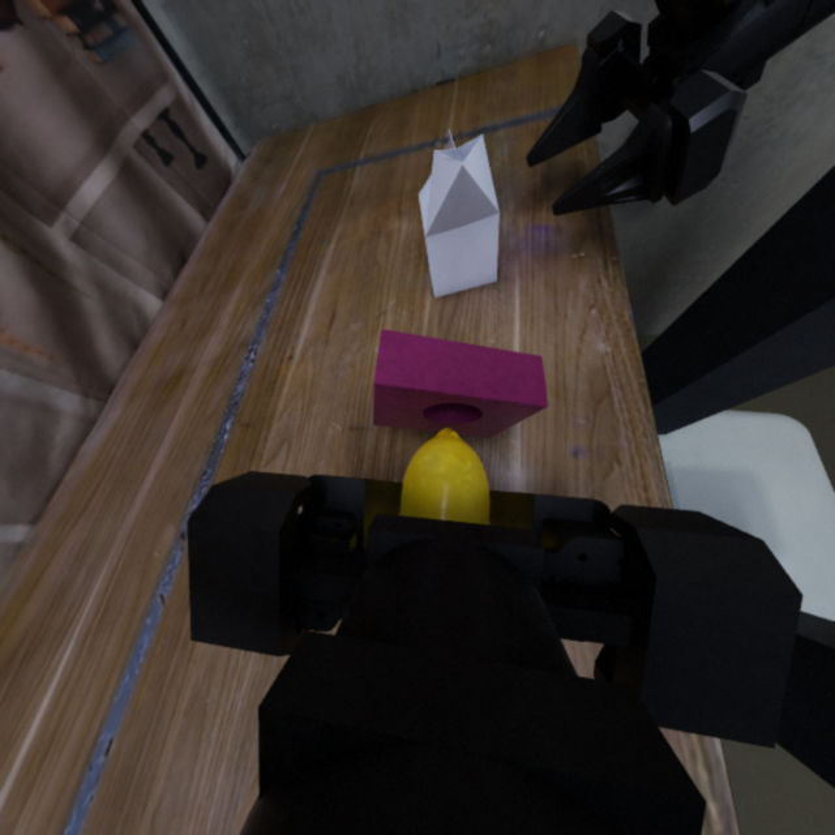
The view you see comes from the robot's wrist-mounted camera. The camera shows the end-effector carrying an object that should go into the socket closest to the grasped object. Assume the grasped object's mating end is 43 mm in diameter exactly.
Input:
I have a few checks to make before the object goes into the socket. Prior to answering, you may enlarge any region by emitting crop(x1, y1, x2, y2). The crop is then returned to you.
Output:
crop(390, 390, 550, 550)
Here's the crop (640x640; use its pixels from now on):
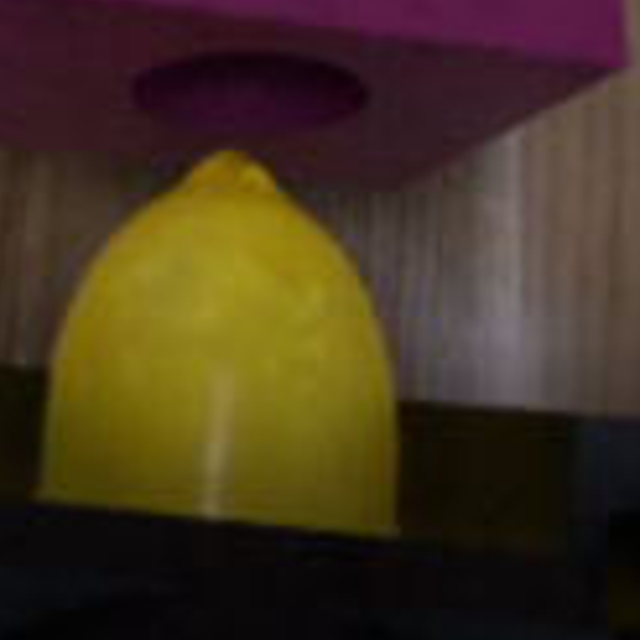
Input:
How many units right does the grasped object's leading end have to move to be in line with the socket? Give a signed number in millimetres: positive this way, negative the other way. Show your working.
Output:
Leading end at (230, 149), socket at (247, 98)
Gap along the axis ≈ 11.6 mm
Pushed straight in, it lands at (232, 90)
Its miss has a component of 15.7 px left
Scale that way ≈ 5.38 px/mm
Offset = 15.7 / 5.38 = 2.9 mm
=> 2.9
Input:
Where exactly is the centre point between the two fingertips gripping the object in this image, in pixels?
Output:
(229, 406)
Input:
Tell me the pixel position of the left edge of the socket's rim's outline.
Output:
(130, 96)
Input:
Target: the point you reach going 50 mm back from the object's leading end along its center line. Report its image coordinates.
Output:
(216, 438)
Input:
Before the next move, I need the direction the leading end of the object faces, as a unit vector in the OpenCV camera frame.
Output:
[0.08, -0.95, 0.31]
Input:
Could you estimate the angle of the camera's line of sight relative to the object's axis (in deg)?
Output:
74°
